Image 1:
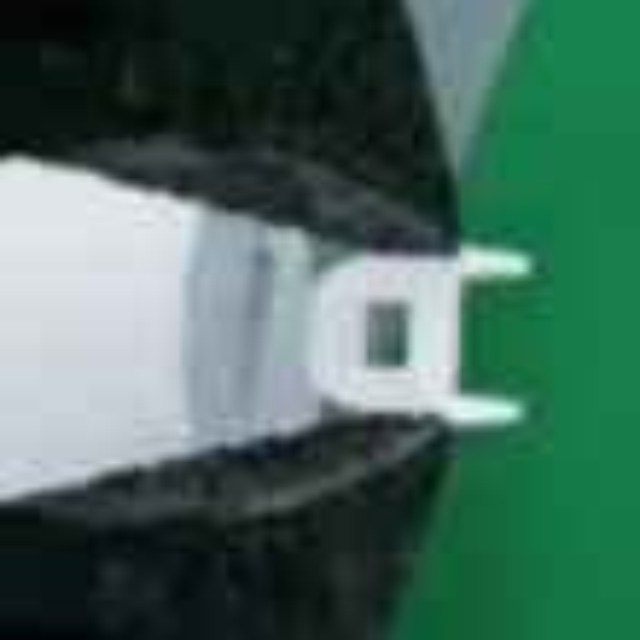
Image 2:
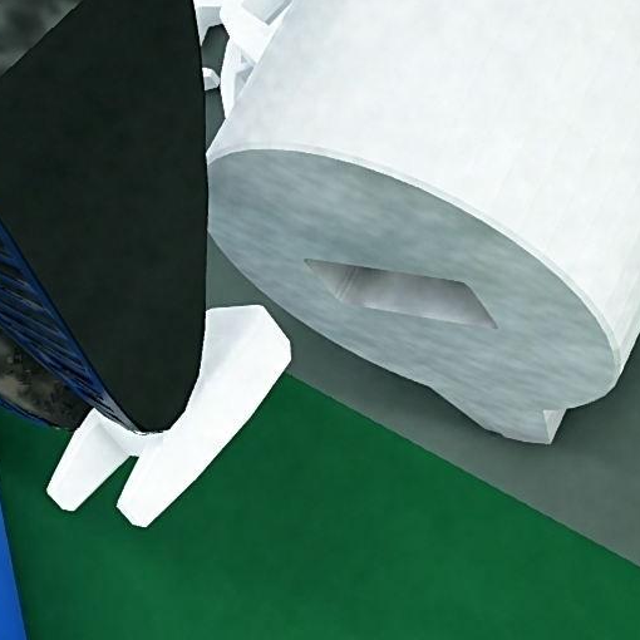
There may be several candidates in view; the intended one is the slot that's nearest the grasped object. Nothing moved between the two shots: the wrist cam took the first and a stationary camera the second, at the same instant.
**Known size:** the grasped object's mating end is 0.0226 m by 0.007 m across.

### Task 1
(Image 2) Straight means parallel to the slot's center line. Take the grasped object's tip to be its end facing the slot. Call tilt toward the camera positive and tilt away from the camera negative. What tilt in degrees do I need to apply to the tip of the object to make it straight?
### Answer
+8°

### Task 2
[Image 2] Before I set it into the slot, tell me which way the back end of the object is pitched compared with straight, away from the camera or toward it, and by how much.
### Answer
Toward the camera by 8°

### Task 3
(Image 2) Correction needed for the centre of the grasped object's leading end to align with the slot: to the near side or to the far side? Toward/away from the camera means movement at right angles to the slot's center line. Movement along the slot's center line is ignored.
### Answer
far side

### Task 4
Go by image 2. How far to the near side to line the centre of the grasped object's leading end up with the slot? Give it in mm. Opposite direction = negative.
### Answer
-7

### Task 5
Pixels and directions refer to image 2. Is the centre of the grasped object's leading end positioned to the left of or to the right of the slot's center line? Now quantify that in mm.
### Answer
14 mm left

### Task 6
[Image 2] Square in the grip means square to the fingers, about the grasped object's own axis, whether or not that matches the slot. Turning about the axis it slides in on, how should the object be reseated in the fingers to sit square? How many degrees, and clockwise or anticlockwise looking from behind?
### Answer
2 degrees anticlockwise

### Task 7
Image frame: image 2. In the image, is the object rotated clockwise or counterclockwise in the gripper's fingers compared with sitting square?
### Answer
clockwise

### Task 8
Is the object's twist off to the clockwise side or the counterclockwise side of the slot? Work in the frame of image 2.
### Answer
counterclockwise

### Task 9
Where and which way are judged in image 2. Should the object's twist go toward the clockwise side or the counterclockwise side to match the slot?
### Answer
clockwise

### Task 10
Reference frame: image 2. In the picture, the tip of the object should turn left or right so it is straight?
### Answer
left
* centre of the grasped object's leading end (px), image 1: (320, 332)
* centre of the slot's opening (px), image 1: (253, 327)
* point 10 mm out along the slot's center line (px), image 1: (316, 329)
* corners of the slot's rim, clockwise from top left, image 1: (257, 229), (277, 258), (251, 425), (229, 402)
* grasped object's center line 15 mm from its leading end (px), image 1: (414, 334)
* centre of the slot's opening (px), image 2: (398, 293)
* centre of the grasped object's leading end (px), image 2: (252, 325)
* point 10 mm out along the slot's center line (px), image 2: (365, 358)
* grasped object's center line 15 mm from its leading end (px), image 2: (171, 410)
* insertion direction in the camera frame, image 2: [0.44, -0.87, 0.22]
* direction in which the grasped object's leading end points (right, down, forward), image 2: [0.62, -0.70, 0.36]
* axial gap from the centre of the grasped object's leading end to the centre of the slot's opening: 15 mm
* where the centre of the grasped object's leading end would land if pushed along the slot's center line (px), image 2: (307, 220)
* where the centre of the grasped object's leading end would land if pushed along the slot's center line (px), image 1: (217, 330)

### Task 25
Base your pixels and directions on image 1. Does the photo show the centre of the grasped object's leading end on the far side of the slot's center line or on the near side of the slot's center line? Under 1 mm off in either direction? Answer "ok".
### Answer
near side

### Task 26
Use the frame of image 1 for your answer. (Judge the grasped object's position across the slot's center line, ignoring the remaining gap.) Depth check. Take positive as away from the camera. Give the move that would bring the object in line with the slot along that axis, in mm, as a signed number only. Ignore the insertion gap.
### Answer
+16
